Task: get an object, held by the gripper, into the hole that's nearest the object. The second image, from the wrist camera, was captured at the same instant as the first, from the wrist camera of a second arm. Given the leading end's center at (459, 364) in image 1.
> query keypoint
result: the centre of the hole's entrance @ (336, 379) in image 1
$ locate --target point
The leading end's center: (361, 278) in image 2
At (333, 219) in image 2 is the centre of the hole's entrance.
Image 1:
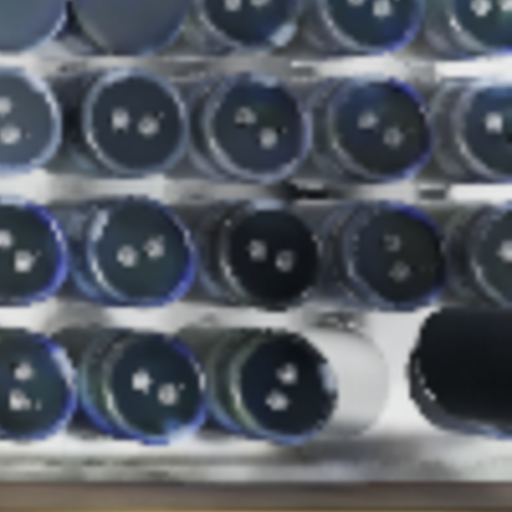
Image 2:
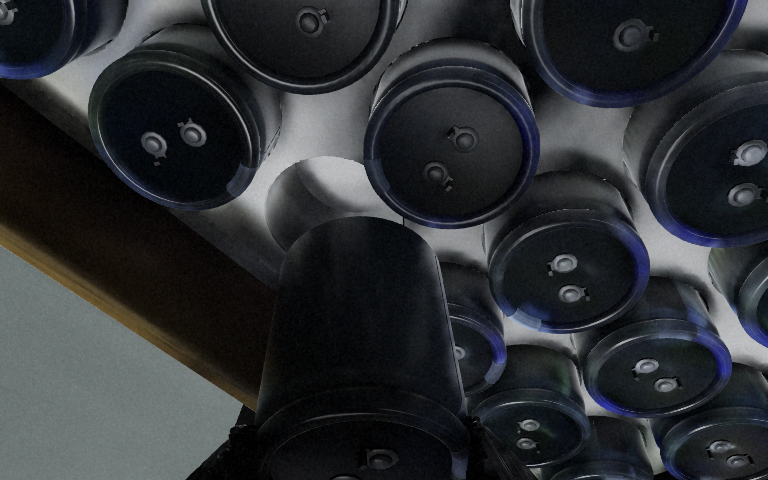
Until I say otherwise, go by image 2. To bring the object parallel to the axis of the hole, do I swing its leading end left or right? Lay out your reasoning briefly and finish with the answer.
Leading end at (361, 278)
30 mm back along its center line: (361, 379)
If it were straight, that would be at (339, 376)
The difference has a component of 22.2 px right
At about 5.09 px/mm, that's 22.2 / 5.09 = 4.4 mm
Its rear end leans asin(4.4 / 30) = 8° that way, so its leading end points left
So: right

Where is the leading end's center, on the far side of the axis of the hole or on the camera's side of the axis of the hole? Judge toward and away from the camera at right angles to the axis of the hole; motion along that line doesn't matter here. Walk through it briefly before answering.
Image 2: leading end at (361, 278), hole at (333, 219)
Image 1: leading end at (459, 364), hole at (336, 379)
Let g be the gap along the axis, d the offset away from image 2's camera, and s the offset to the right in image 2
s ≈ 10.8 mm
In image 2 it looks 11.4 mm out along the axis: 0.58 g + 0.81 d - 0.05 s = 11.4
In image 1 it looks -10.0 mm across the axis (down is positive): 0.79 d - 0.62 s = -10.0
Solving: g = 26.4 mm, d = -4.2 mm
So: camera's side

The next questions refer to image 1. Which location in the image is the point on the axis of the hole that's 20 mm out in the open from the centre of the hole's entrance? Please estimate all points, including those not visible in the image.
(414, 389)

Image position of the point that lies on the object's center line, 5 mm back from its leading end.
(482, 365)

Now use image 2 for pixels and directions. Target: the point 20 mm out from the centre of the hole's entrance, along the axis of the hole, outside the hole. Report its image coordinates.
(319, 263)

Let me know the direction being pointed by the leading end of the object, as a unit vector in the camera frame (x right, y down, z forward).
[-0.04, -0.61, 0.79]

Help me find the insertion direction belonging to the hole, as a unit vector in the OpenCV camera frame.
[0.10, -0.59, 0.80]

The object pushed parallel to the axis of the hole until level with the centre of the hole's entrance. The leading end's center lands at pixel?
(373, 217)

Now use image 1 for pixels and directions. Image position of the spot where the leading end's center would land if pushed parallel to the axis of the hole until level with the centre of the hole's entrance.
(352, 352)
